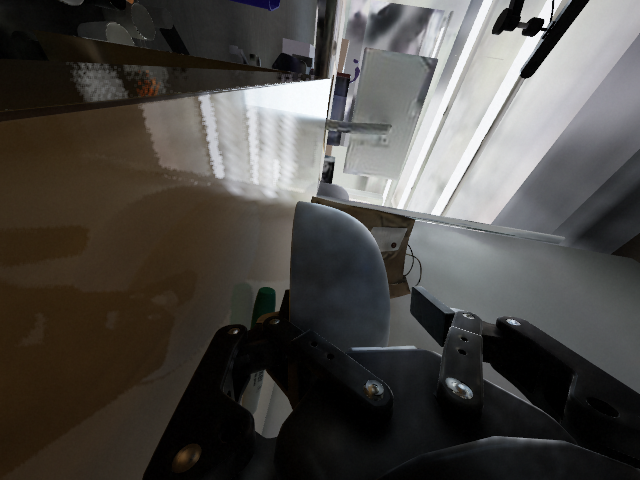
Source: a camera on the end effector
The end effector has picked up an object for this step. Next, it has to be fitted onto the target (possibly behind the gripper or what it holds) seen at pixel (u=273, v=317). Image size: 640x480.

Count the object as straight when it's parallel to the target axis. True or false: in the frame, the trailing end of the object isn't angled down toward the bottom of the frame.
True

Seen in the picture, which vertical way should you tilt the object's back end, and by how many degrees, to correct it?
Down, 11°

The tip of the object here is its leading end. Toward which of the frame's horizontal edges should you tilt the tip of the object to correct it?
Toward the top edge

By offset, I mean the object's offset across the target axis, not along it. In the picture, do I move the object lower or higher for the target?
Move it lower in the picture.
